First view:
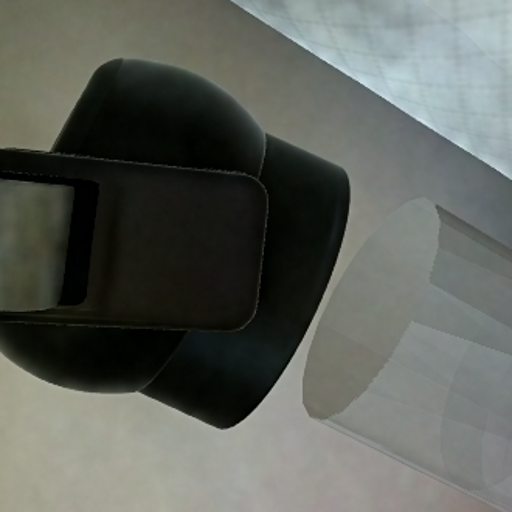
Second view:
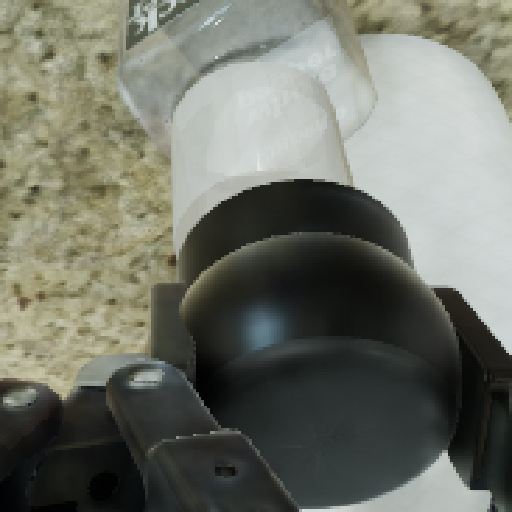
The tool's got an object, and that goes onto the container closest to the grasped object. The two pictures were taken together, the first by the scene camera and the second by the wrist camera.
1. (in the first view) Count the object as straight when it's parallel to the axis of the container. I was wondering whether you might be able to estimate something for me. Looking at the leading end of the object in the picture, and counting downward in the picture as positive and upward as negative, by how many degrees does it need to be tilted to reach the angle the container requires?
+3°

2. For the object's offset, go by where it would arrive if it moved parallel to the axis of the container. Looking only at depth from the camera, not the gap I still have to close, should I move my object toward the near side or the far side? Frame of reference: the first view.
Toward the near side.

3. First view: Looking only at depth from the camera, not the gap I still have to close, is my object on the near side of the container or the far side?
It's on the far side.

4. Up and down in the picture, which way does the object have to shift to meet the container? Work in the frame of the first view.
Up

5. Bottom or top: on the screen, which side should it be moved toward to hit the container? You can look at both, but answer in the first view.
top
